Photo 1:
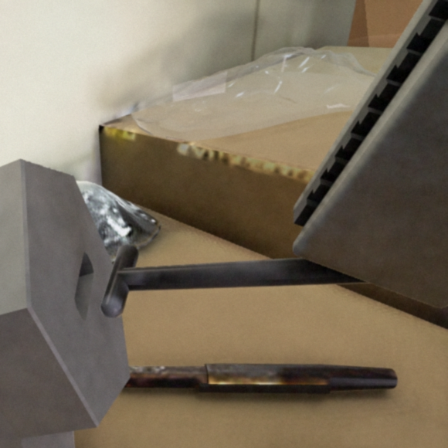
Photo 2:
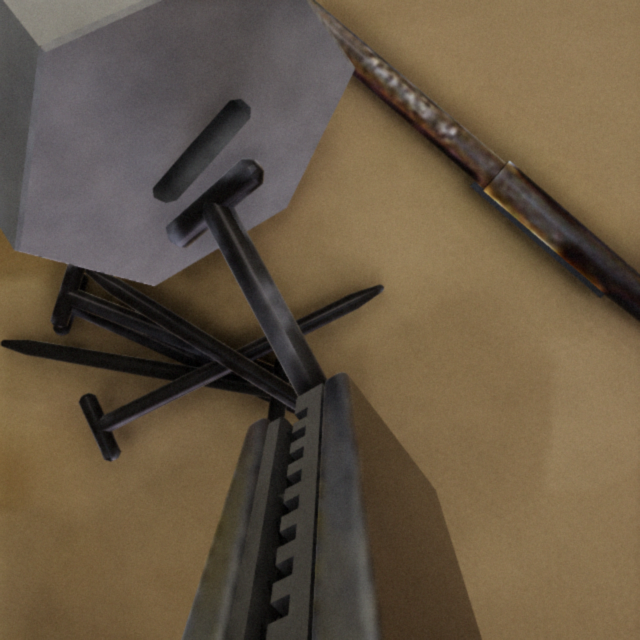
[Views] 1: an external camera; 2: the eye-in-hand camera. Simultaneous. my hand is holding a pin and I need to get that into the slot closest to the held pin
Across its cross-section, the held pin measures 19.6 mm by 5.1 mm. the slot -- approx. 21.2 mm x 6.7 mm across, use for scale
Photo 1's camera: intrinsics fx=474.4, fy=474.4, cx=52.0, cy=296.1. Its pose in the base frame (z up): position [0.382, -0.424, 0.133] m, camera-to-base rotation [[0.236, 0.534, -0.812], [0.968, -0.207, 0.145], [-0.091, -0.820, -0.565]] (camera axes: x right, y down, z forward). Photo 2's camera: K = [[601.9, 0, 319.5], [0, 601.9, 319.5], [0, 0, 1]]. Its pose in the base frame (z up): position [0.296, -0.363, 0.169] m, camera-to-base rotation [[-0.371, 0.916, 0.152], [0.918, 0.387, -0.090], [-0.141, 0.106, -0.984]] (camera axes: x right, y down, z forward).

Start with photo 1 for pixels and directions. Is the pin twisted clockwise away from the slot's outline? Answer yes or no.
No

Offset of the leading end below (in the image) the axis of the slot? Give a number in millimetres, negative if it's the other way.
1

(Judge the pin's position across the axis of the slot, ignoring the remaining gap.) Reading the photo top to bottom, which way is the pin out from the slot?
Toward the bottom

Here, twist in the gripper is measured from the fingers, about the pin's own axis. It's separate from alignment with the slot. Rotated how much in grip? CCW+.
+10°

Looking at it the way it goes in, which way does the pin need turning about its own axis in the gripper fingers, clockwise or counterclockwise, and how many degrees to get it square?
10° clockwise

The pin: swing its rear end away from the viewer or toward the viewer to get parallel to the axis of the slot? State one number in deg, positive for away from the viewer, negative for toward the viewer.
7

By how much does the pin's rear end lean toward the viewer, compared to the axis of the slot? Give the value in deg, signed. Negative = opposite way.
7

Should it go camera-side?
No.

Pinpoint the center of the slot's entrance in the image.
[84, 284]

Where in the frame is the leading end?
[110, 280]

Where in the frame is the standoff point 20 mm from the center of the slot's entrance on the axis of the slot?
[170, 261]

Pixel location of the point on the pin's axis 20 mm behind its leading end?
[204, 276]

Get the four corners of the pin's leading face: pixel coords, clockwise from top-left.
[117, 242], [122, 256], [102, 321], [95, 308]

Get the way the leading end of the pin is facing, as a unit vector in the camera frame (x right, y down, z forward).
[-0.88, 0.03, 0.48]

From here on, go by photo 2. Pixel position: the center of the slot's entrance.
[201, 152]

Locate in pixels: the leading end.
[207, 192]

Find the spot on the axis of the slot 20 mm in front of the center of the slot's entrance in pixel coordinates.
[272, 236]

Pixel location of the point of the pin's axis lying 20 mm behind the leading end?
[265, 300]

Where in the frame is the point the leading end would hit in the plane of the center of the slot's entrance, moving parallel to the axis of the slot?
[184, 164]

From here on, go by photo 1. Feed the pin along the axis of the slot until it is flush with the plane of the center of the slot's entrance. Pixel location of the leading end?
[81, 288]
